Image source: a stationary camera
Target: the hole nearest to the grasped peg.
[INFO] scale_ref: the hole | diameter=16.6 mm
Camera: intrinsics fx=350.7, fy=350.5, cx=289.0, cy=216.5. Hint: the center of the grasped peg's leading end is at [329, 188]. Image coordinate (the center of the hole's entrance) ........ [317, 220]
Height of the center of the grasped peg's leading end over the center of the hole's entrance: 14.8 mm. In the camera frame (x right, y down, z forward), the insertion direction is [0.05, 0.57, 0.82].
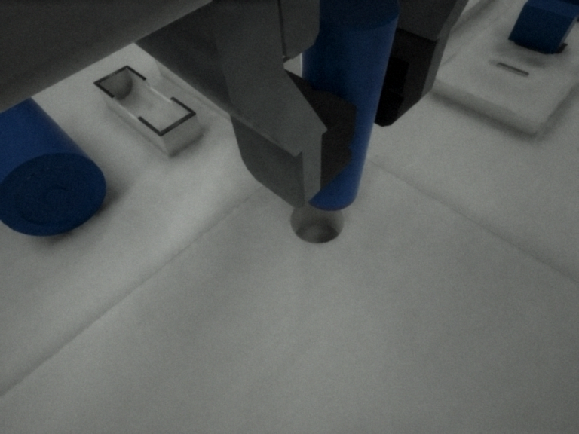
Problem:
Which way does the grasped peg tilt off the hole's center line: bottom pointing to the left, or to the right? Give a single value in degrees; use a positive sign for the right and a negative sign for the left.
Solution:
-2
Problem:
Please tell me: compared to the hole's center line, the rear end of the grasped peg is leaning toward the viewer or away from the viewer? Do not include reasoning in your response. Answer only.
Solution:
Toward
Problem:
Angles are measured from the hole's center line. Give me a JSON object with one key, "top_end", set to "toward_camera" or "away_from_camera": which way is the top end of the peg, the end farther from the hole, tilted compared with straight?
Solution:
{"top_end": "toward_camera"}
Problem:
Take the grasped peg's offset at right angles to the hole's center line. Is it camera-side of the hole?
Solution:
No.
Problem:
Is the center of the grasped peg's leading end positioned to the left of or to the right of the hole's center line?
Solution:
Right
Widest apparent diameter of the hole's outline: 53 px
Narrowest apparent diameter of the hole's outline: 44 px
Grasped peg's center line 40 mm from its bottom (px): [345, 58]
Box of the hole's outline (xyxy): [290, 198, 343, 243]
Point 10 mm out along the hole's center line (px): [317, 200]
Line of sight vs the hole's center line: 34°
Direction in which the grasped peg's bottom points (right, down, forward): [0.02, 0.54, 0.84]
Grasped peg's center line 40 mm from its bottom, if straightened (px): [337, 54]
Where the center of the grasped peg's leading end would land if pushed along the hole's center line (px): [327, 218]
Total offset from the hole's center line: 3 mm
